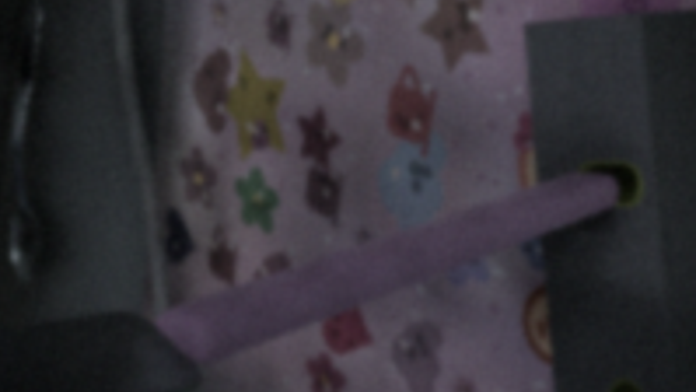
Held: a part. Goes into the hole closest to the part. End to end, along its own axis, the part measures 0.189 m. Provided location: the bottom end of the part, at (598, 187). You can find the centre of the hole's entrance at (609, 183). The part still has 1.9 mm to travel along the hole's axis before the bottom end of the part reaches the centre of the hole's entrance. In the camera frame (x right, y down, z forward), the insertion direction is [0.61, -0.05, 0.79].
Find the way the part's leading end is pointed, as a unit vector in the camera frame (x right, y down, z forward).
[0.63, -0.09, 0.77]
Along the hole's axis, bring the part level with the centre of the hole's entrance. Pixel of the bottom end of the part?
(603, 186)
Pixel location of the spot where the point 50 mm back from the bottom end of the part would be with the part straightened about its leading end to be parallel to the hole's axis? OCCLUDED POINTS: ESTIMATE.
(447, 232)
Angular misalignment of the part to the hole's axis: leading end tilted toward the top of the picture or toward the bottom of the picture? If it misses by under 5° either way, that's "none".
none
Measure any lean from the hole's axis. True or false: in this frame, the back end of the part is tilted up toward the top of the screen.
False
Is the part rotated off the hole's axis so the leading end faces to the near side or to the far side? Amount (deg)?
Near side, 2°
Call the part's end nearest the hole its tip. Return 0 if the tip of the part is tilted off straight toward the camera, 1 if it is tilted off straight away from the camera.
0
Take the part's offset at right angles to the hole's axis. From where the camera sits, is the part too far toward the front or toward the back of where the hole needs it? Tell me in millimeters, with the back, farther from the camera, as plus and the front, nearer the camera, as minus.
+1.9 mm
